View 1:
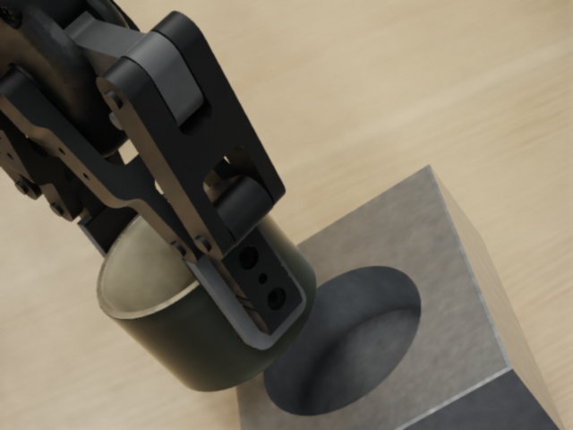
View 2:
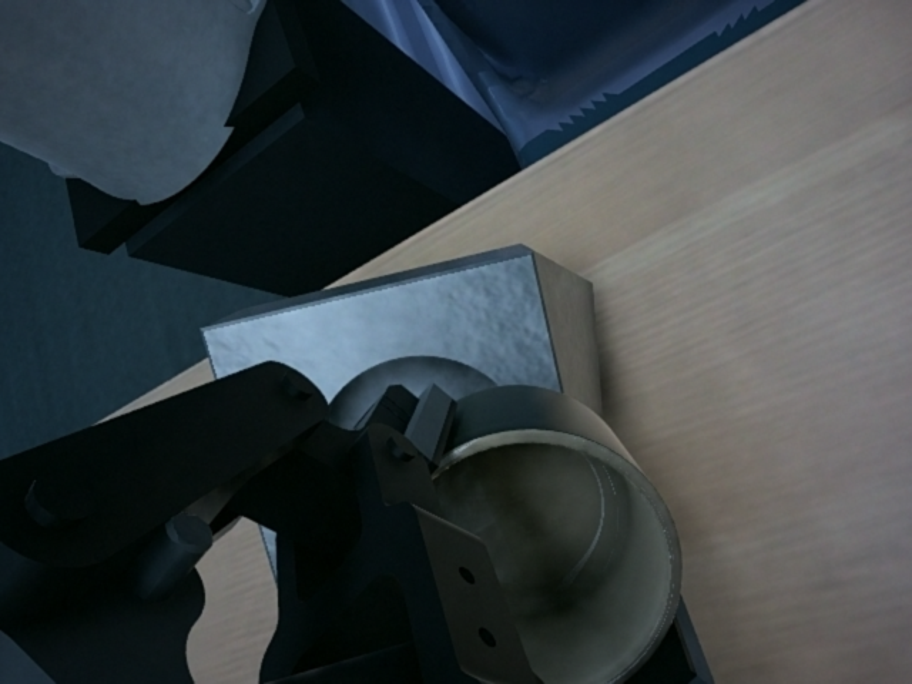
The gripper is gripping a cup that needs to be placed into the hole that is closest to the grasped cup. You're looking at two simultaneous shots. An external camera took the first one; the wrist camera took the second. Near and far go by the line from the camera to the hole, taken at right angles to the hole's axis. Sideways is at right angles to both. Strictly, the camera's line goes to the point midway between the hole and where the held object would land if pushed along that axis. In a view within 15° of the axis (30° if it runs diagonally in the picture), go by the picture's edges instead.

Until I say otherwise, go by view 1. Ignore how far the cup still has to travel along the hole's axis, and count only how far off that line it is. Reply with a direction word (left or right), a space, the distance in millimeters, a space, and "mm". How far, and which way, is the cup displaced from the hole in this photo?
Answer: left 18.6 mm
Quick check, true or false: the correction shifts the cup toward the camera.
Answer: True
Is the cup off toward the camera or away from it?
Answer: away
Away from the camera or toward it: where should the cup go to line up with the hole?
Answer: Toward it
